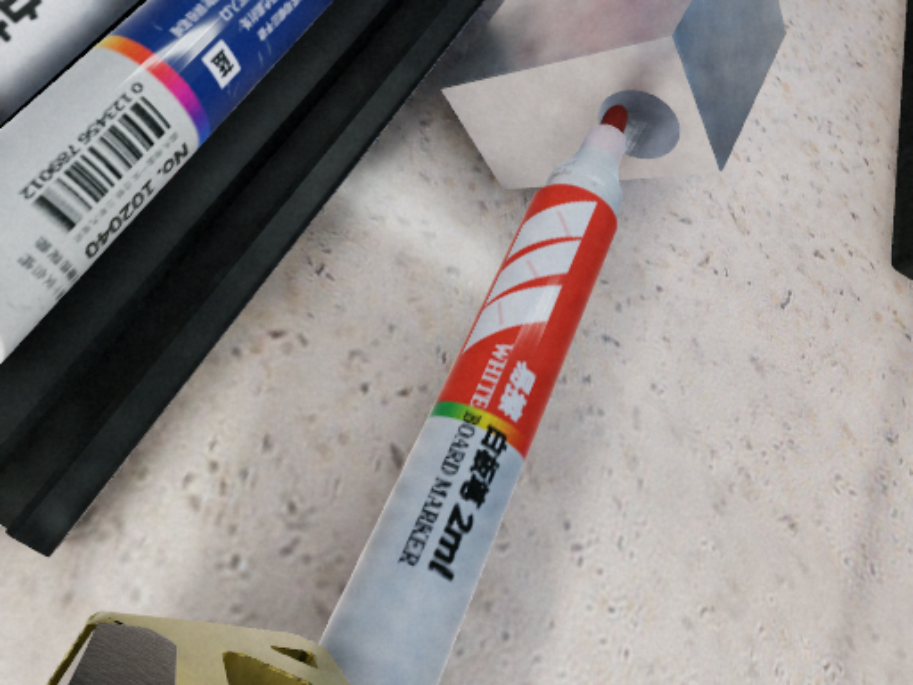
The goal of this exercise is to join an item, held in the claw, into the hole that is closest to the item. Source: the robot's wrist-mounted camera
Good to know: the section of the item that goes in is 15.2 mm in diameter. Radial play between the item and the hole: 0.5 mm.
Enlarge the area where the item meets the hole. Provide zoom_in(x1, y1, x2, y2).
zoom_in(370, 0, 780, 410)
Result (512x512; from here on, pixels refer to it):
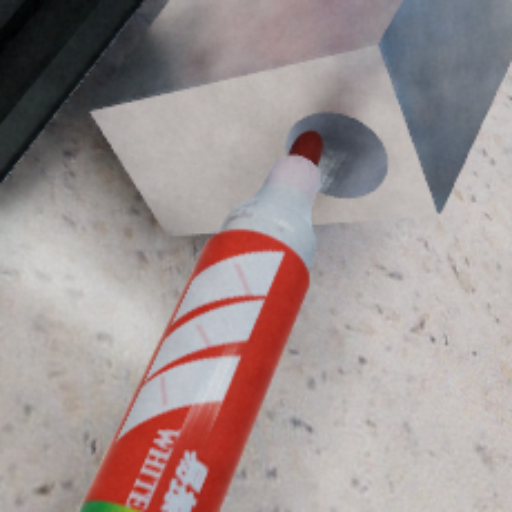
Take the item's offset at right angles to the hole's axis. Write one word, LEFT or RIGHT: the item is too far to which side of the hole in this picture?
LEFT
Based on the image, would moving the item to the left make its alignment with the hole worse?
Yes
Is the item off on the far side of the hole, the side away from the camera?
No
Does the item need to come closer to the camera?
No.
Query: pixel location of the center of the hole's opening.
(335, 157)
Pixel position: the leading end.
(314, 133)
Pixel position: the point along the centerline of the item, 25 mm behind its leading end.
(258, 260)
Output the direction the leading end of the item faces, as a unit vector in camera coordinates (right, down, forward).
[0.40, -0.83, 0.39]
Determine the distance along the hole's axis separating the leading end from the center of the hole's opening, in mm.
1.5
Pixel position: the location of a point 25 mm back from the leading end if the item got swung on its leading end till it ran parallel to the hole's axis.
(244, 253)
